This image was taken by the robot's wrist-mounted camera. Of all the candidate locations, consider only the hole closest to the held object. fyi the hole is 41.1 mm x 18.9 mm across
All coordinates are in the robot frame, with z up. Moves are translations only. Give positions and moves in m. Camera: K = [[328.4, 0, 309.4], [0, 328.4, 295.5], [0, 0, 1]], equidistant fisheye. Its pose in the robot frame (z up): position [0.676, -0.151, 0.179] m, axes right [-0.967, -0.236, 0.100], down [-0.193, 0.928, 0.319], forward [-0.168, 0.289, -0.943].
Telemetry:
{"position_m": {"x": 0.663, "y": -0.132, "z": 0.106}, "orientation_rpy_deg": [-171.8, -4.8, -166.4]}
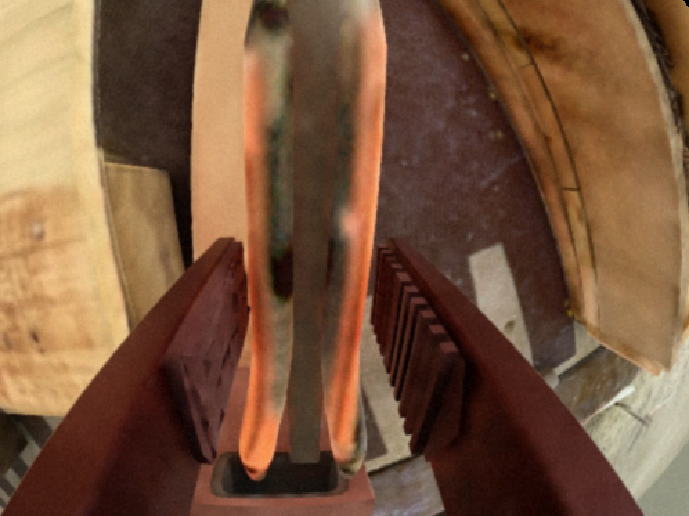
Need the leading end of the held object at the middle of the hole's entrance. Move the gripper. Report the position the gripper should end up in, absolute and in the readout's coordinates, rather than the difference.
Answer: {"x": 0.670, "y": -0.124, "z": 0.108}
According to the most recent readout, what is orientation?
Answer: [-171.8, -4.8, -166.4]
